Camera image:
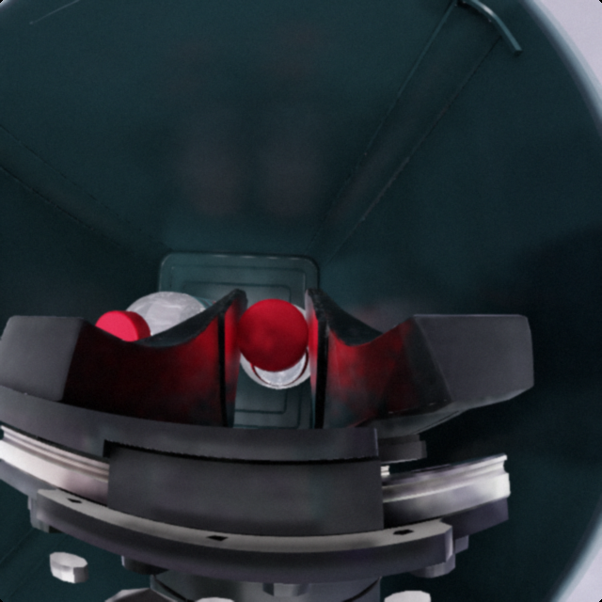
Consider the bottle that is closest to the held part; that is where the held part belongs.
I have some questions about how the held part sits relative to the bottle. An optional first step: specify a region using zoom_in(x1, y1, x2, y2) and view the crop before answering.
zoom_in(180, 250, 340, 410)
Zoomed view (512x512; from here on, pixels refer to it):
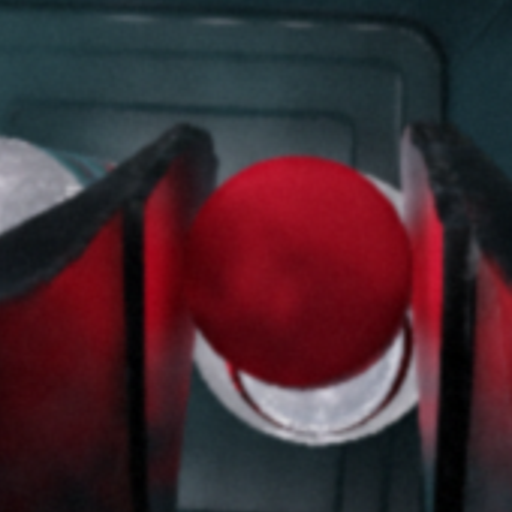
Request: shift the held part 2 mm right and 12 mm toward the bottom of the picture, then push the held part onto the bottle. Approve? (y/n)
No. Tilt the held part's rear end 4° right and 13° toward the bottom of the picture, pivoting on its leading end. Then make that move, and push it straight on.
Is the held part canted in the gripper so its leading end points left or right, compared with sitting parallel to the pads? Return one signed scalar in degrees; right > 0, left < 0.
1
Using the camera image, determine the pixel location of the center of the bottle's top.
(317, 355)
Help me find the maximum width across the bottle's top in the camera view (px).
164 px
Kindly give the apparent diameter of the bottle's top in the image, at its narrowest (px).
159 px
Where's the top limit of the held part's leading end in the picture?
(306, 175)
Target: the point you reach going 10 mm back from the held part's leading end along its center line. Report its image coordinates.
(297, 270)
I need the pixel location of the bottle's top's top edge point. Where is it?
(317, 273)
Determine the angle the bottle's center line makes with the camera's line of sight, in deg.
9°
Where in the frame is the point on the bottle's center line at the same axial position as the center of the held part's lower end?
(317, 361)
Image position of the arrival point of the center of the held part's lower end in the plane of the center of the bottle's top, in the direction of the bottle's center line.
(304, 278)
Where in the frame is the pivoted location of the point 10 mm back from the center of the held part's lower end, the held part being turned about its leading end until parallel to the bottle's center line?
(302, 287)
